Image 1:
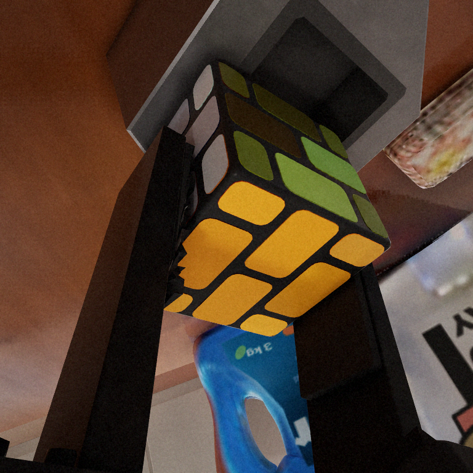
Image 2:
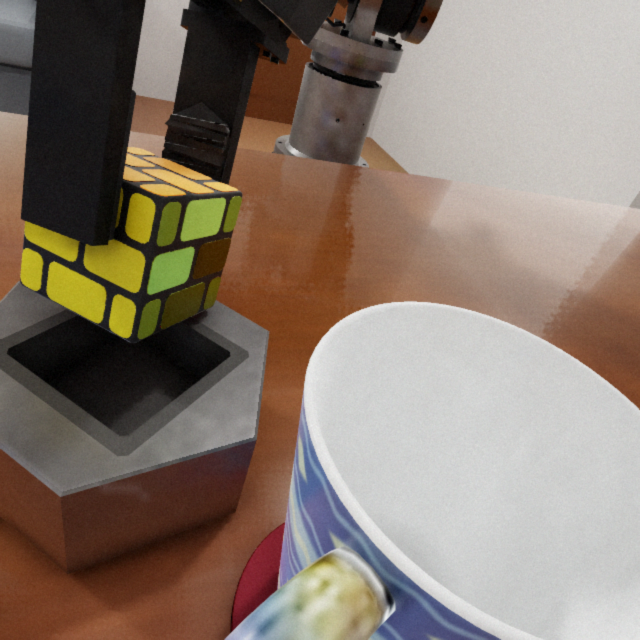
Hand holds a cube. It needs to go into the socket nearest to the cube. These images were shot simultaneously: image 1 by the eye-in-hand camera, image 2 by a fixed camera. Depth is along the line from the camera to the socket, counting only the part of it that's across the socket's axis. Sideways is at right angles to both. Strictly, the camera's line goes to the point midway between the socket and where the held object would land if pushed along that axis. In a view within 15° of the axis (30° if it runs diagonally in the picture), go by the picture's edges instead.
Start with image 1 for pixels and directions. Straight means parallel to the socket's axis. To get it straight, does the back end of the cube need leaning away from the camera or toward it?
Away from the camera
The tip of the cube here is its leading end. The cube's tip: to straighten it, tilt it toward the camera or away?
Toward, by 10°.
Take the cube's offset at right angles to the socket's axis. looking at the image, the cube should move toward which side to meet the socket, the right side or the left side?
the right side
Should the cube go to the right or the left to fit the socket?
It should go to the right.
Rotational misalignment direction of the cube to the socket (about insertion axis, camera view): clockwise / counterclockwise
counterclockwise
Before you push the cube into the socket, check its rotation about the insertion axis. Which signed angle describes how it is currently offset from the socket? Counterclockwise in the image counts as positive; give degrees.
+5°
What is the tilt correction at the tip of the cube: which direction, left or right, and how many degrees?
Left, 7°
